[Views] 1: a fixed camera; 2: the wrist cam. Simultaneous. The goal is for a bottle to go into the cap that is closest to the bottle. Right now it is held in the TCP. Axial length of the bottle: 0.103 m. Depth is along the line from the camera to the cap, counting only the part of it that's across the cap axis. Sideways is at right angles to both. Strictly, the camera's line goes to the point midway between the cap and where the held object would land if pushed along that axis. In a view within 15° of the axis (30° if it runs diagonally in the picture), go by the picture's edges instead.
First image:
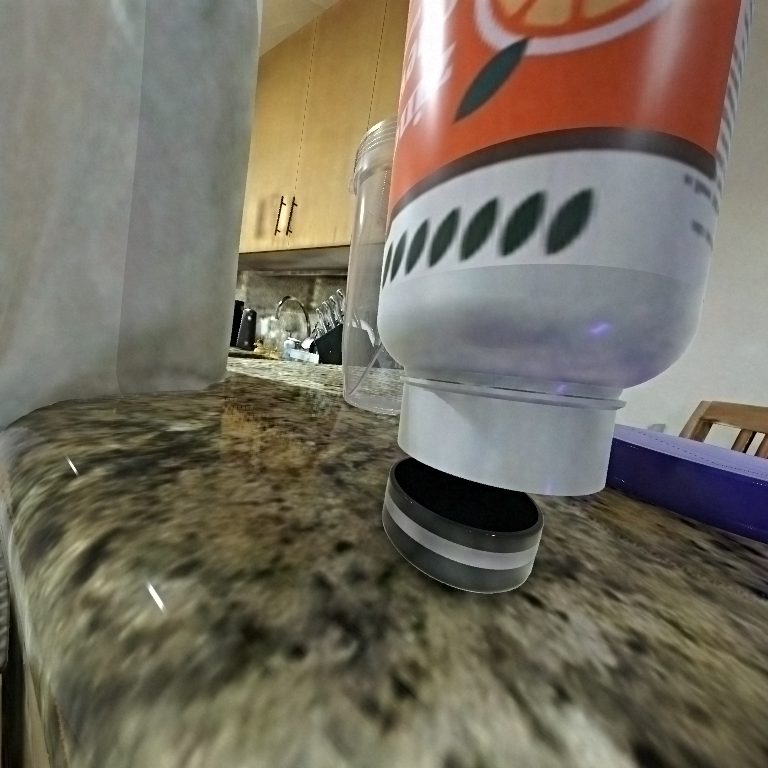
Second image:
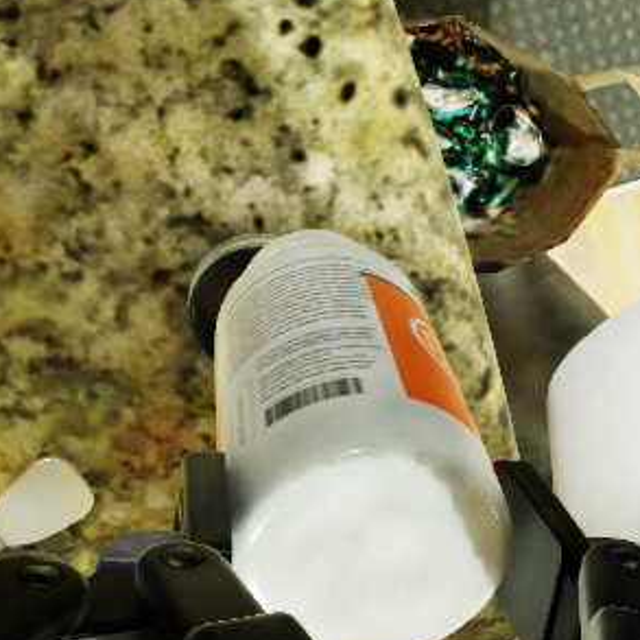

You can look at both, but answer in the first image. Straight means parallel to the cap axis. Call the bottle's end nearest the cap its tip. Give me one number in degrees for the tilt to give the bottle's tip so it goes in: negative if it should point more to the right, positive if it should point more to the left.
+4.9°
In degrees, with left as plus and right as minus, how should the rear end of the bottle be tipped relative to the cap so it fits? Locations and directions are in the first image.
-4.9°
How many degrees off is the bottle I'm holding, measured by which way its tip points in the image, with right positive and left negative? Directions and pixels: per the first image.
4.9°
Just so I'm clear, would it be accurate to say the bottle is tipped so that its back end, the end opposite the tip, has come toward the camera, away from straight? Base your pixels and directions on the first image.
No
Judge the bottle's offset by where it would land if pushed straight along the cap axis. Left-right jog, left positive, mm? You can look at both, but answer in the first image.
4.0 mm
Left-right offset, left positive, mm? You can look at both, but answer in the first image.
-4.0 mm
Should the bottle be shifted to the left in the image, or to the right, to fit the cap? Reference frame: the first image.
It should be shifted to the left.
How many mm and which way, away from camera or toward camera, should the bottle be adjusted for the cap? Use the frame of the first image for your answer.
16.7 mm away from the camera.
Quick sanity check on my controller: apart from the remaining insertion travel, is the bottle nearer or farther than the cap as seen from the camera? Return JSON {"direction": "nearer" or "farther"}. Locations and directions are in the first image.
{"direction": "nearer"}
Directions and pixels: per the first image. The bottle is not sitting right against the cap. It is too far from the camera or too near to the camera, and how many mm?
Too near to the camera, by 16.7 mm.
